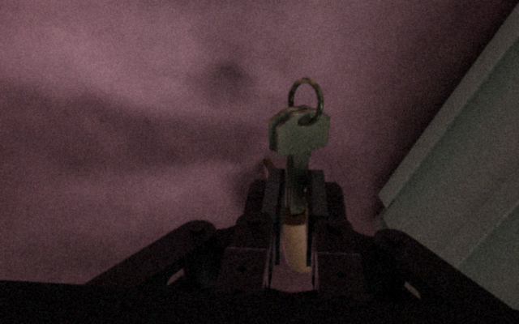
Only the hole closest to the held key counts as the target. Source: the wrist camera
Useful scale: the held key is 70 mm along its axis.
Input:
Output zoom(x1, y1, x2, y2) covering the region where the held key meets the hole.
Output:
zoom(230, 150, 330, 250)
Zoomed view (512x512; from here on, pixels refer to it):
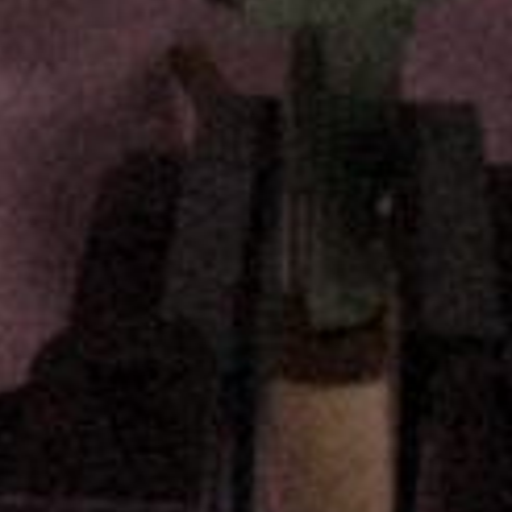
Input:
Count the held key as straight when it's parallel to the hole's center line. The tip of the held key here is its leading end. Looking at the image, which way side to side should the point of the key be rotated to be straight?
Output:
Right
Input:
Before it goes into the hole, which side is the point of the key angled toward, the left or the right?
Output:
It's angled toward the left.
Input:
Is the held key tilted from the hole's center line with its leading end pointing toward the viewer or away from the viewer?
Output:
away
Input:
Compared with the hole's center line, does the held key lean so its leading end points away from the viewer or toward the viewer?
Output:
away
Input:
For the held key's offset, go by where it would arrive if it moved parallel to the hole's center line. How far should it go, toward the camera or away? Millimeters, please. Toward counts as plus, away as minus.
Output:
-3.4 mm
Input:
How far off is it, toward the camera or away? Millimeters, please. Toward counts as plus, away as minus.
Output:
+3.4 mm
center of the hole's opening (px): [339, 305]
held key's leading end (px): [328, 303]
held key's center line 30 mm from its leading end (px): [338, 79]
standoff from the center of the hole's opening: 4.2 mm
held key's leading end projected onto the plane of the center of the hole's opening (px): [334, 334]
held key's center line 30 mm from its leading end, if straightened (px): [283, 52]
